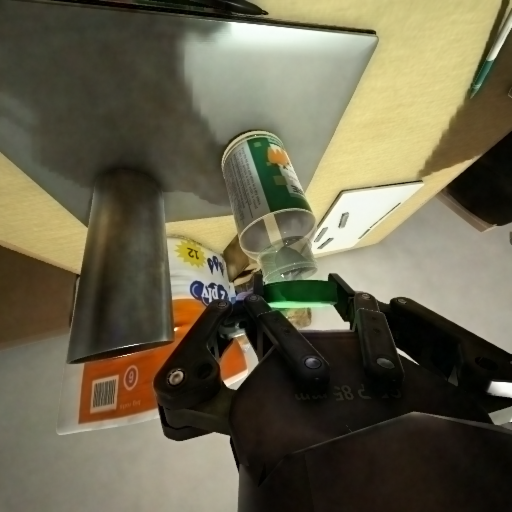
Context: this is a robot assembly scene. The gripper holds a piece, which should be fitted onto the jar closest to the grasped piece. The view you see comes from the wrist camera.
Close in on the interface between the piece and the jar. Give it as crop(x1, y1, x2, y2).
crop(230, 220, 360, 350)
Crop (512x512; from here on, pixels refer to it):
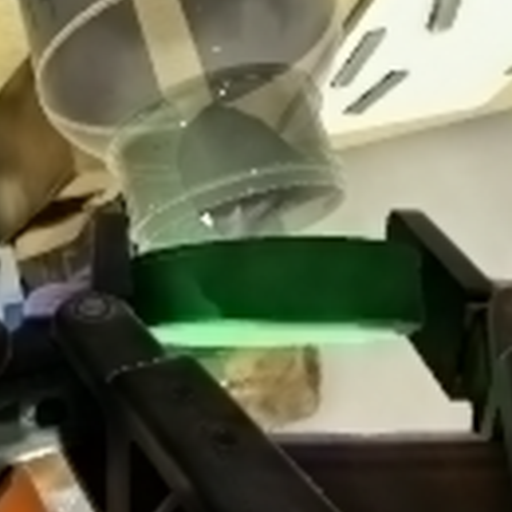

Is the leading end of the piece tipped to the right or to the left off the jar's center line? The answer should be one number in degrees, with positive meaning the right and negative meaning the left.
14

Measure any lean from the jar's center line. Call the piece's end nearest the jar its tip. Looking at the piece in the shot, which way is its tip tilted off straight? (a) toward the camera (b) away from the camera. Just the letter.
a

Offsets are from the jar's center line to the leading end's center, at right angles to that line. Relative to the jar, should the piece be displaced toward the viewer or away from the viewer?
Away from the viewer

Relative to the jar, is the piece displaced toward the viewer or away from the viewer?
Toward the viewer
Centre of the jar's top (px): (243, 227)
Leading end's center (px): (264, 265)
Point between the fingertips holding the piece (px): (252, 240)
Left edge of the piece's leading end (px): (123, 272)
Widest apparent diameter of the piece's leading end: 300 px
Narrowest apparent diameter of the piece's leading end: 49 px
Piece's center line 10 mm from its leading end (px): (268, 315)
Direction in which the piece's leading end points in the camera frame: [-0.01, -0.95, 0.32]
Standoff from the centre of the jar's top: 15 mm
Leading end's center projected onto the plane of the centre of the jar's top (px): (242, 199)
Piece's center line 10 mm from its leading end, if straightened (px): (280, 313)
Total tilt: 14°
